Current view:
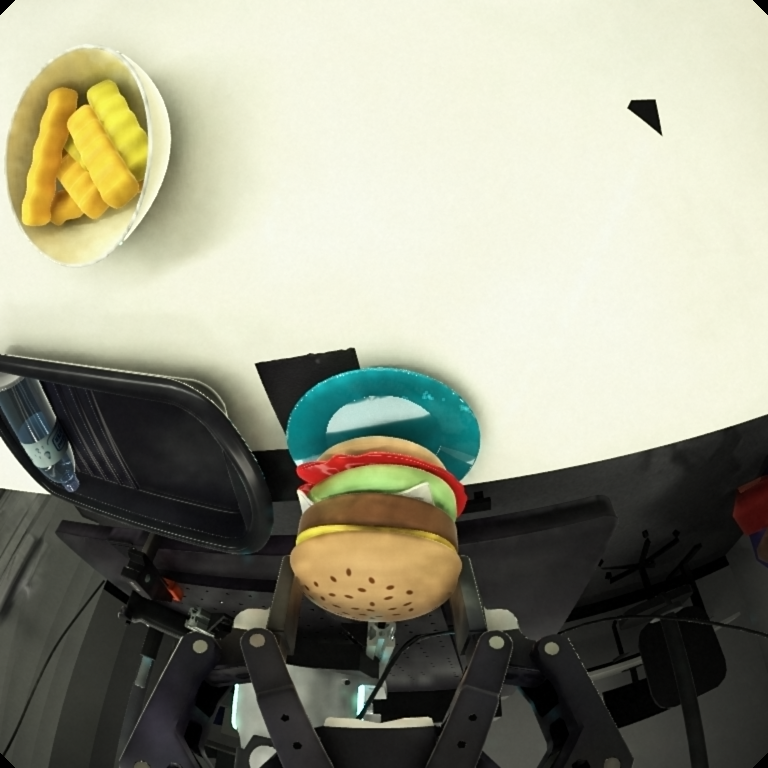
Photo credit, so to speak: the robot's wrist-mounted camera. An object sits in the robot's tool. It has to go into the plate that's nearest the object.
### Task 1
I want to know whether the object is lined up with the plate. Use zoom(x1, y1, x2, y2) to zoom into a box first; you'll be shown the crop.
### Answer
zoom(160, 300, 580, 720)
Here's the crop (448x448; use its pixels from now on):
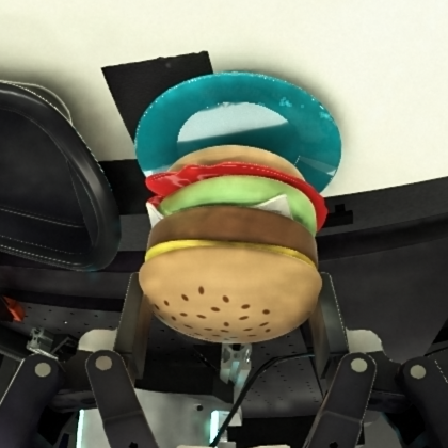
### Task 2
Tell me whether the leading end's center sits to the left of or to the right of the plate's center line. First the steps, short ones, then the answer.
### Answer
Leading end at (234, 185), plate at (237, 159)
Gap along the axis ≈ 15.4 mm
Pushed straight in, it lands at (235, 161)
Its miss has a component of 1.9 px to the left
Scale that way ≈ 2.09 px/mm
Offset = 1.9 / 2.09 = 0.9 mm
=> Left
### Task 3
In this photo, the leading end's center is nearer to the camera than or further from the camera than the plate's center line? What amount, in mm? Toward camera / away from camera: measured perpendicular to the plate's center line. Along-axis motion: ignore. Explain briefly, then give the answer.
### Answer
Leading end at (234, 185), plate at (237, 159)
Gap along the axis ≈ 15.4 mm
Pushed straight in, it lands at (235, 161)
Its miss has a component of 1.4 px further from the camera
Scale that way ≈ 1.42 px/mm
Offset = 1.4 / 1.42 = 1.0 mm
=> 1.0 mm further
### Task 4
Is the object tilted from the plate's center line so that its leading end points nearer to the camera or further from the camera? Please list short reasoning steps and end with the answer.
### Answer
If it were straight, the object would be seen about 51° from end-on
It's seen about 55° from end-on
Its rear end leans 55 - 51 = 4° further from the camera, so its leading end points nearer to the camera
=> Nearer
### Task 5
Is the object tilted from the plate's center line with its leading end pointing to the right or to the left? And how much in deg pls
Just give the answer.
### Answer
1° left
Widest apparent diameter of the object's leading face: 131 px
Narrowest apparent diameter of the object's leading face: 75 px
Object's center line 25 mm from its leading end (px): (232, 234)
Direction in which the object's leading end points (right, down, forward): [0.03, -0.66, 0.75]
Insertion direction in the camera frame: [0.04, -0.59, 0.80]
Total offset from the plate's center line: 1.3 mm
